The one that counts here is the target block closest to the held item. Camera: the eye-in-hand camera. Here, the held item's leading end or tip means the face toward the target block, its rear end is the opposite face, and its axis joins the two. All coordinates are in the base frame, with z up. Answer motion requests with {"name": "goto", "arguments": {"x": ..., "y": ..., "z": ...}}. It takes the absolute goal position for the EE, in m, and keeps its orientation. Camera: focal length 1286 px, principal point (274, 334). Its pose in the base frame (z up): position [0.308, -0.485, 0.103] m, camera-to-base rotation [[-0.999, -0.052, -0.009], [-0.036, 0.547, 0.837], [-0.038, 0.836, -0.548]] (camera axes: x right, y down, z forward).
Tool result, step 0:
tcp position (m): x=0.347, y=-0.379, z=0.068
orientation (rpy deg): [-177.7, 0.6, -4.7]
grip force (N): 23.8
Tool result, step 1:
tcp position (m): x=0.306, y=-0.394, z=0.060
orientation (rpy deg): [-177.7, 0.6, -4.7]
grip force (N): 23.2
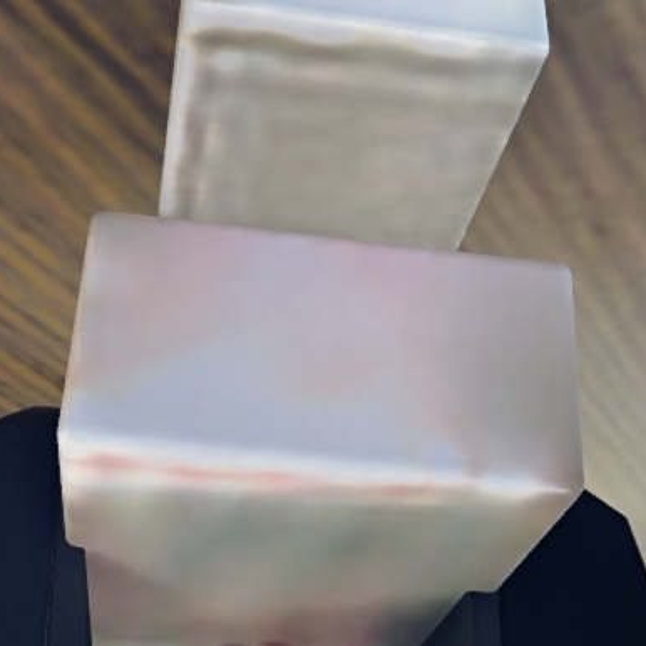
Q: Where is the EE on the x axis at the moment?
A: 0.306

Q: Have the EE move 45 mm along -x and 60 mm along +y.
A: {"name": "goto", "arguments": {"x": 0.261, "y": -0.334, "z": 0.060}}
